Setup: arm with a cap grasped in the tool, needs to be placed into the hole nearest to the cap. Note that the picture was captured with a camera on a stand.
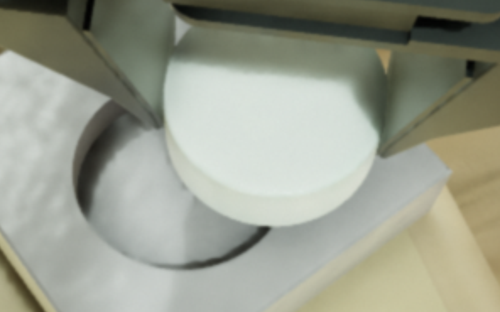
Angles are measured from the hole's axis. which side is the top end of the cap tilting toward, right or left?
left
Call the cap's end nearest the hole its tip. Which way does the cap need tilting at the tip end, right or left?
Left
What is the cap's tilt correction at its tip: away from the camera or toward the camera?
The tip needs 5° toward the camera.
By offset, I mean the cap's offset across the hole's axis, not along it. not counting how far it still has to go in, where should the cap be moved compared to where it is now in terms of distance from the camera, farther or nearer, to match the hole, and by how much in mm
nearer, 7.5 mm
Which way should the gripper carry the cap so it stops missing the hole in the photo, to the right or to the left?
It should carry it to the left.
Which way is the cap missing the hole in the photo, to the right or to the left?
It's missing it to the right.
